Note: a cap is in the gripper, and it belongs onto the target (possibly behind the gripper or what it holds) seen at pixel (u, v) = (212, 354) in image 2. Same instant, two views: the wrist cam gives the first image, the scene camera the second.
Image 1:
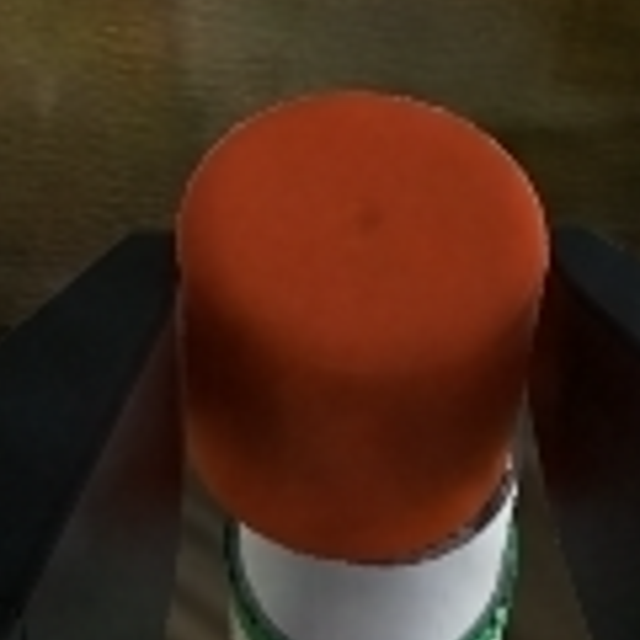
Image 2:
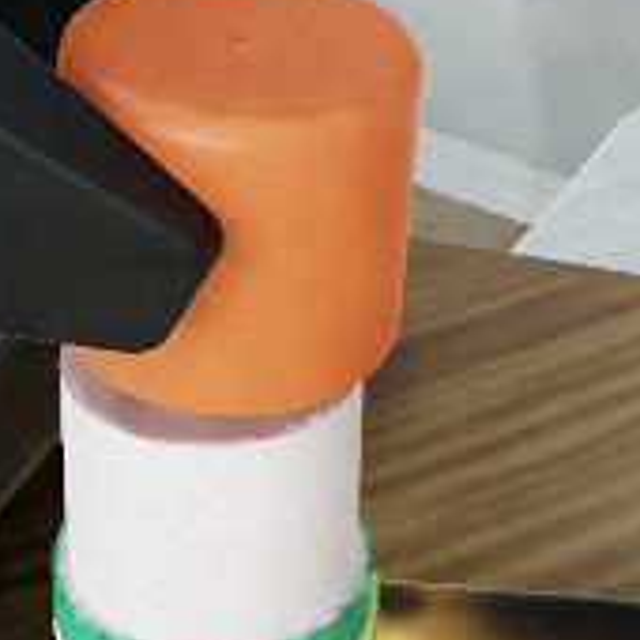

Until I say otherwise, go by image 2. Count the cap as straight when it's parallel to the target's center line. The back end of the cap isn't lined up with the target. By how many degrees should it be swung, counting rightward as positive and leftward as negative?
-2.4°
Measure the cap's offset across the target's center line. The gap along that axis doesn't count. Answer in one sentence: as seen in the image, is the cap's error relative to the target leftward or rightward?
Its error is rightward.
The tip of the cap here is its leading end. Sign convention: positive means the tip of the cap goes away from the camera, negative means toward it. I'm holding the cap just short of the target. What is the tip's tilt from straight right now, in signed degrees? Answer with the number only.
2.4
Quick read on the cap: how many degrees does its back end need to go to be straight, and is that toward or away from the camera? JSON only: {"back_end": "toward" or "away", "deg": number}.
{"back_end": "away", "deg": 2.4}
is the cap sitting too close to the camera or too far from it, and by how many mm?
too far from the camera, 2.1 mm
